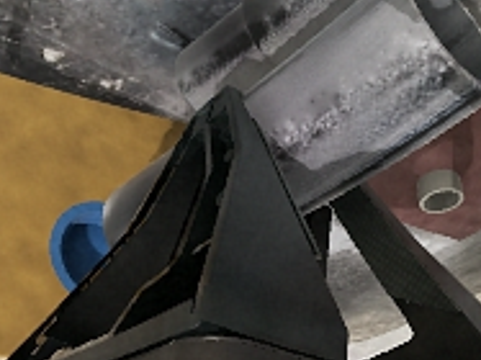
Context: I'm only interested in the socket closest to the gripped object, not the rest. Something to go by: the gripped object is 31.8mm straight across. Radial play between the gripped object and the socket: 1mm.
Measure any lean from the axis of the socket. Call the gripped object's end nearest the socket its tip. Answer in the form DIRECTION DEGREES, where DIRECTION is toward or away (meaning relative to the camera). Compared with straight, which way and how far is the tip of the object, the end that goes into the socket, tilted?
toward 2

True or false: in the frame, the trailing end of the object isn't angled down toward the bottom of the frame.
False

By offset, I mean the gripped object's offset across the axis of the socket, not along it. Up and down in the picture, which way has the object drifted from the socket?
Down

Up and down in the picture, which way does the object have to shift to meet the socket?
Up

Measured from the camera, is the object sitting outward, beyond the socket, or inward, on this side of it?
Inward

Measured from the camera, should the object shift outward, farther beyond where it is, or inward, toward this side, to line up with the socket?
Outward
